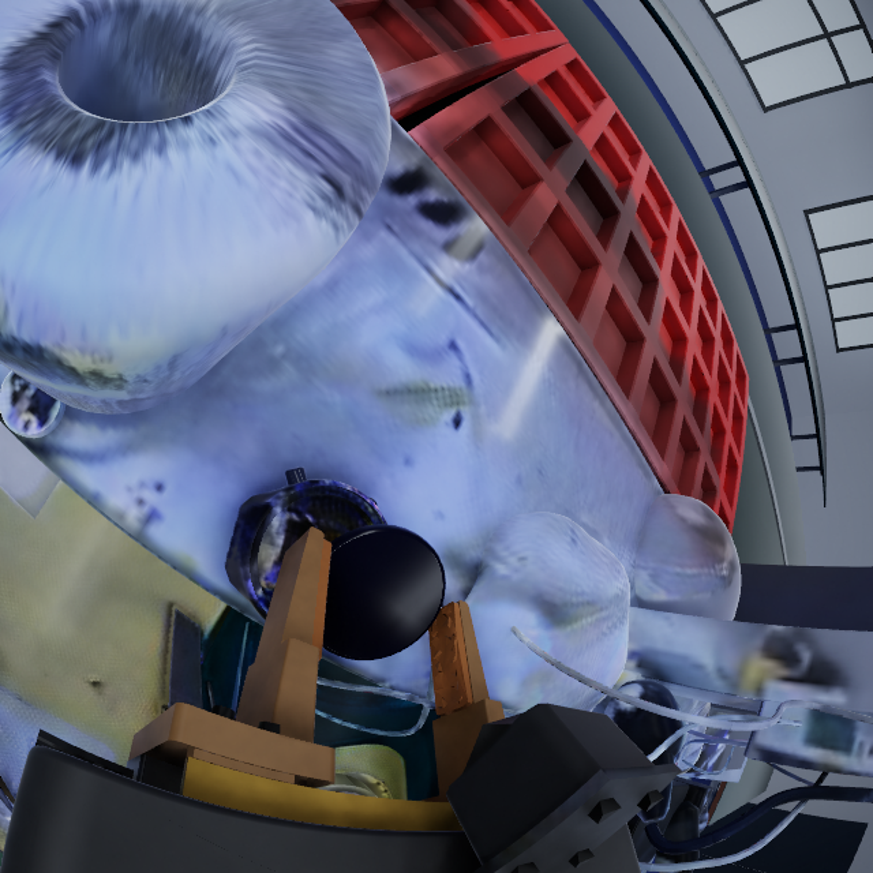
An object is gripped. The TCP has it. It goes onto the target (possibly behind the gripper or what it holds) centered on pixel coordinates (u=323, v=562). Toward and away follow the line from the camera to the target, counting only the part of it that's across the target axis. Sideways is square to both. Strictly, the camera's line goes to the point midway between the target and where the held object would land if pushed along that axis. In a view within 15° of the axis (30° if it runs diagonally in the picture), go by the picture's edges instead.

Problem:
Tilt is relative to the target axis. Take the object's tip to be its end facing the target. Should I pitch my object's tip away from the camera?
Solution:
No.
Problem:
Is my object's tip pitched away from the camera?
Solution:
Yes.
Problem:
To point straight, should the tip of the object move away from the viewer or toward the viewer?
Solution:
toward
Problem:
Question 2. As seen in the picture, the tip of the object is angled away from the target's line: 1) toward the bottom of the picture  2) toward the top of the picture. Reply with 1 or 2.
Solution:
2
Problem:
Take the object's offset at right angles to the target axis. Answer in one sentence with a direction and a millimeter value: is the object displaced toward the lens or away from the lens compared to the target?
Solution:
It is displaced 16 mm away from the lens.
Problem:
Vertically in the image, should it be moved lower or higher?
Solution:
Higher
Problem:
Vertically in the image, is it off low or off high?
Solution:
Low
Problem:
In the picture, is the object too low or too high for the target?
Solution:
It's too low in the picture.
